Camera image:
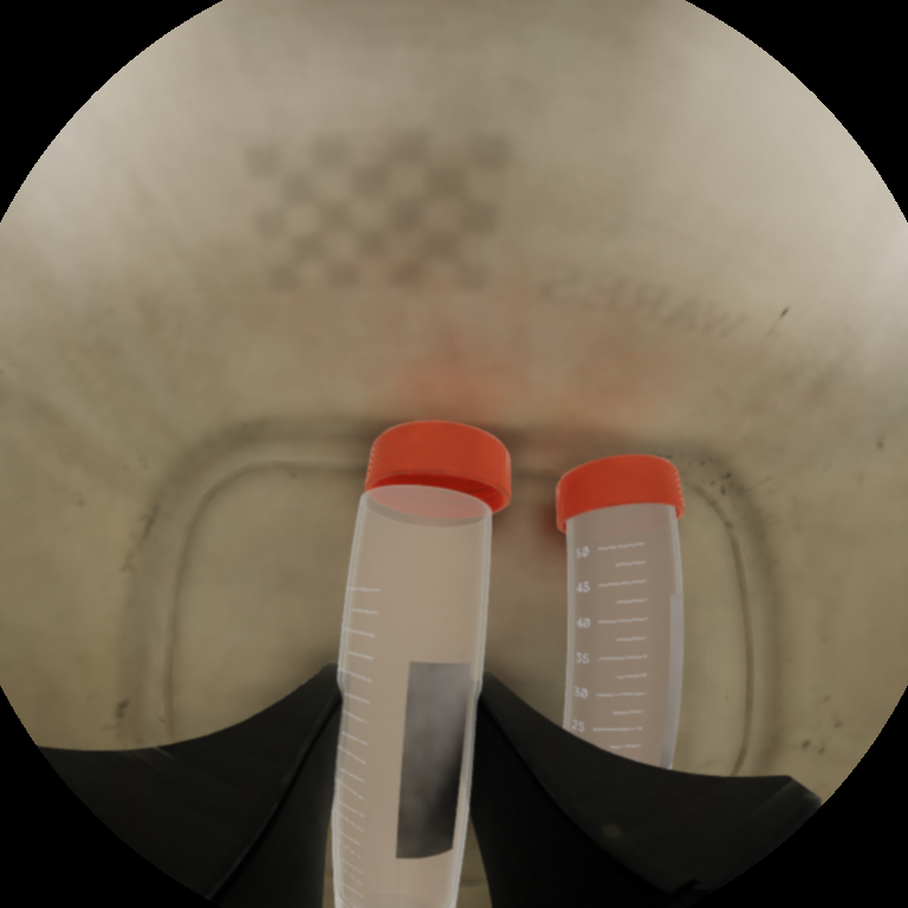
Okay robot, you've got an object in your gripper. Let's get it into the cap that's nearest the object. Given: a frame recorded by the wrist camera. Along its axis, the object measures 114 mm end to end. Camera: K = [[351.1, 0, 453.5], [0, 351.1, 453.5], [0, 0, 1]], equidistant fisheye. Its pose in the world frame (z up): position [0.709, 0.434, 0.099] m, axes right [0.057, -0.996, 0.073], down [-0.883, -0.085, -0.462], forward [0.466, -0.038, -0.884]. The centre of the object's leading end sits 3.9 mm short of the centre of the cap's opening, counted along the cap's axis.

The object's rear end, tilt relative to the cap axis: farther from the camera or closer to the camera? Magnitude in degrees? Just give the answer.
closer, 1°

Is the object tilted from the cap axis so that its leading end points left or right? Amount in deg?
right, 1°

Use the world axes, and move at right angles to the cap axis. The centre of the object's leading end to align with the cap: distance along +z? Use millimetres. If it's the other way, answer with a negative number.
-3

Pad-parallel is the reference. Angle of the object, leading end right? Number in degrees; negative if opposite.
0

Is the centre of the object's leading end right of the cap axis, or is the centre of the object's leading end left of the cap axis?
left

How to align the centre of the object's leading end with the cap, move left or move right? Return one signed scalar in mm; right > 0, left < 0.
2

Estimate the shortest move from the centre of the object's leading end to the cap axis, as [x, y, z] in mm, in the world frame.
[0.1, -2.4, -3.4]

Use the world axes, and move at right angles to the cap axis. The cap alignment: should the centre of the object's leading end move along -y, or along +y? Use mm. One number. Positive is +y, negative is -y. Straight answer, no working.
-2

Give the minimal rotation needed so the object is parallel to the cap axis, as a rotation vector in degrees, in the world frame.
[0, -1, 1]

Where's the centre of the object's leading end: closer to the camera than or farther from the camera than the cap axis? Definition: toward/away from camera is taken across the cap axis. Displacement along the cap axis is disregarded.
closer

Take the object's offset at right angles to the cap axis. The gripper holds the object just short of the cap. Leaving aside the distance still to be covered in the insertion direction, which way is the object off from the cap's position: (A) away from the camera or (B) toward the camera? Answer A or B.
B
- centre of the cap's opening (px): x=437, y=499
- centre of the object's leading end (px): x=425, y=510
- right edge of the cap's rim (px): x=503, y=504
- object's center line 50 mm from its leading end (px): x=405, y=732
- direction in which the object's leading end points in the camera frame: [0.07, -0.89, 0.46]
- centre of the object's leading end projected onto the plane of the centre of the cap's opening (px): x=427, y=493
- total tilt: 2°
